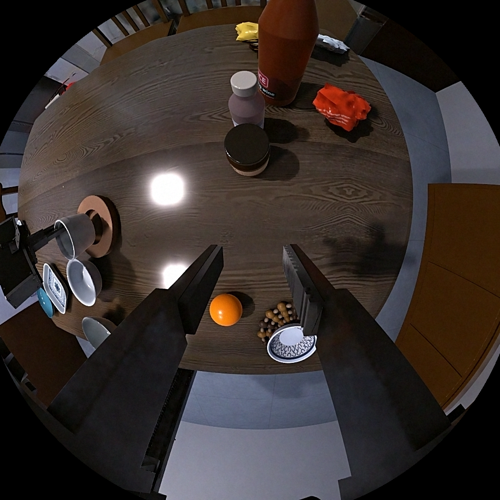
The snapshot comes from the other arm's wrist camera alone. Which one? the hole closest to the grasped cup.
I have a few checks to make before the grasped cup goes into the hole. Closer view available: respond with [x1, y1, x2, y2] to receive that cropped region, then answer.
[40, 180, 140, 280]
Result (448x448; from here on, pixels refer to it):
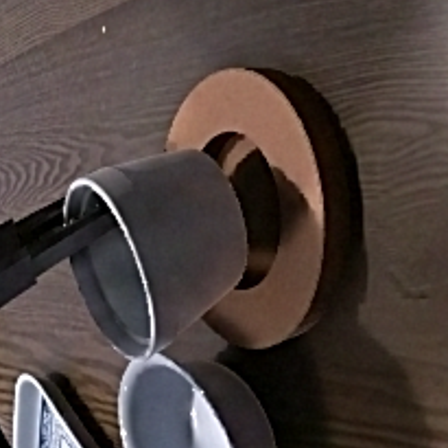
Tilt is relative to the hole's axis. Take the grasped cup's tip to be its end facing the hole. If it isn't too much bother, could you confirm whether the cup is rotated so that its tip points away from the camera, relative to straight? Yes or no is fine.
No
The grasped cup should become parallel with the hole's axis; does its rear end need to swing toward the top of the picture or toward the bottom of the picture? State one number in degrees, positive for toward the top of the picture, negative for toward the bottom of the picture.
10.6
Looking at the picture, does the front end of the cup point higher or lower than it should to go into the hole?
higher
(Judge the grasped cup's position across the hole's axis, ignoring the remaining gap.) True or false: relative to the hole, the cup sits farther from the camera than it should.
True
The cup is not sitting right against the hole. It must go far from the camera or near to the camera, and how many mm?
Near to the camera, by 4 mm.
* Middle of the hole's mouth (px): [232, 211]
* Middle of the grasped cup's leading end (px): [208, 218]
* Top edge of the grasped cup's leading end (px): [188, 148]
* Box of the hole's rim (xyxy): [189, 131, 281, 289]
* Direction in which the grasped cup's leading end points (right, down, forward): [0.14, -0.43, 0.89]
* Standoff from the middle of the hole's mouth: 13 mm
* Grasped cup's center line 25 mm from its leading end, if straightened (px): [171, 227]
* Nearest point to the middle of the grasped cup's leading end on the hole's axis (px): [213, 215]
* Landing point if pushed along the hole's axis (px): [227, 213]
